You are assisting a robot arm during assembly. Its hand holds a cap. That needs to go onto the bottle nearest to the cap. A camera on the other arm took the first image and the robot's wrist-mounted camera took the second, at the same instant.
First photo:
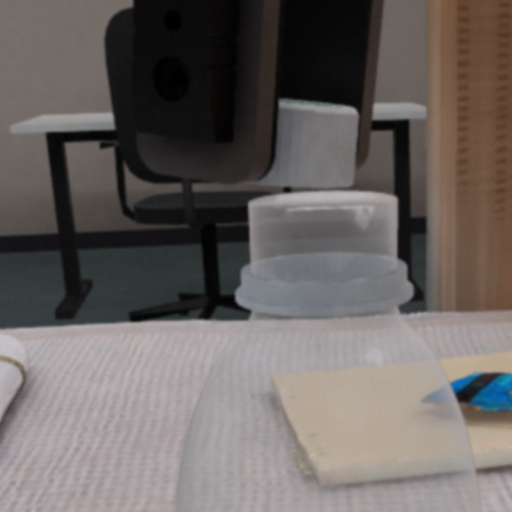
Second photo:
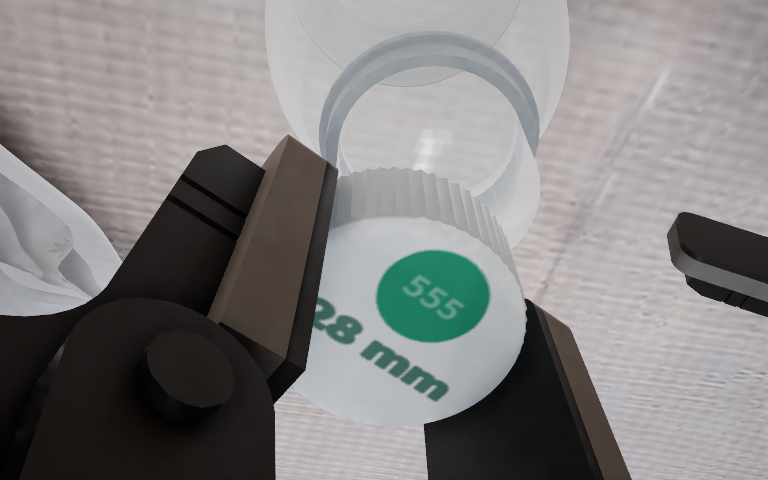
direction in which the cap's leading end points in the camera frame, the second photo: [0.01, -0.51, 0.86]
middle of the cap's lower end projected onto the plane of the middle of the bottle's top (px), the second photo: [391, 255]
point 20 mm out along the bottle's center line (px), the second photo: [446, 309]
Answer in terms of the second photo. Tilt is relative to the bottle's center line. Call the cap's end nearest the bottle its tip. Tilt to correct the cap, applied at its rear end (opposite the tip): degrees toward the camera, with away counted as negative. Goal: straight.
-7°
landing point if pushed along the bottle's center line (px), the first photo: [267, 199]
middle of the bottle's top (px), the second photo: [436, 200]
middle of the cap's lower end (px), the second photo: [391, 273]
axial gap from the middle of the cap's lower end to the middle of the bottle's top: 3.8 mm
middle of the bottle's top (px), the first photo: [323, 199]
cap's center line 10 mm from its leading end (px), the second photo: [391, 321]
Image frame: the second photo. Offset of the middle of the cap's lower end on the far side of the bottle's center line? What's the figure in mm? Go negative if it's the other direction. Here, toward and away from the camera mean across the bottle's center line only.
8.7
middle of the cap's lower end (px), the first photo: [265, 177]
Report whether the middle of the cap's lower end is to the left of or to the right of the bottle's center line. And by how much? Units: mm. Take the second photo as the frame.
6.1 mm left
